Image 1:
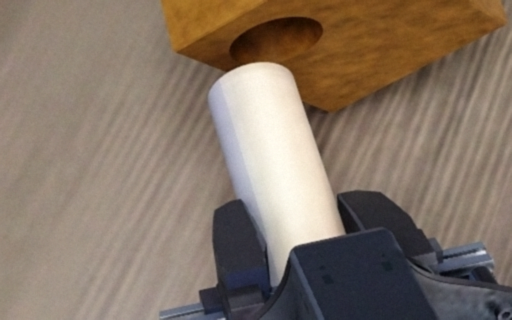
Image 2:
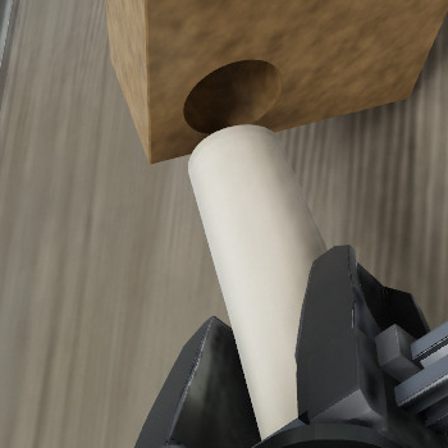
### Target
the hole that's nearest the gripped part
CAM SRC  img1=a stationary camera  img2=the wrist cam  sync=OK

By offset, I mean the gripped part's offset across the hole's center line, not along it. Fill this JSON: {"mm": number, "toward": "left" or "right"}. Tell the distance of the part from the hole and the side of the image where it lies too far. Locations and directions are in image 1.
{"mm": 12.3, "toward": "left"}

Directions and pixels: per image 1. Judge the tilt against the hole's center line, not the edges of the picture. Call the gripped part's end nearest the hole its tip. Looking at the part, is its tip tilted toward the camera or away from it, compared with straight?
away

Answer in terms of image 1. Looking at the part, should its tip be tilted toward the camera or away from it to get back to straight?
toward

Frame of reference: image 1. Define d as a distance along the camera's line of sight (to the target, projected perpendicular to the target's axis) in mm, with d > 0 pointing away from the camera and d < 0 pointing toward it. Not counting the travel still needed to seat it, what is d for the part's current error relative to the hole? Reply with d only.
2.9

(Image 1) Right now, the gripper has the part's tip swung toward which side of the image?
Left

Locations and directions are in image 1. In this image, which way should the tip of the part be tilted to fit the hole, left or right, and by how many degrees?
Right, 2 degrees

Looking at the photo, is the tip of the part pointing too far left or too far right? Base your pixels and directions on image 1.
It's pointing too far left.
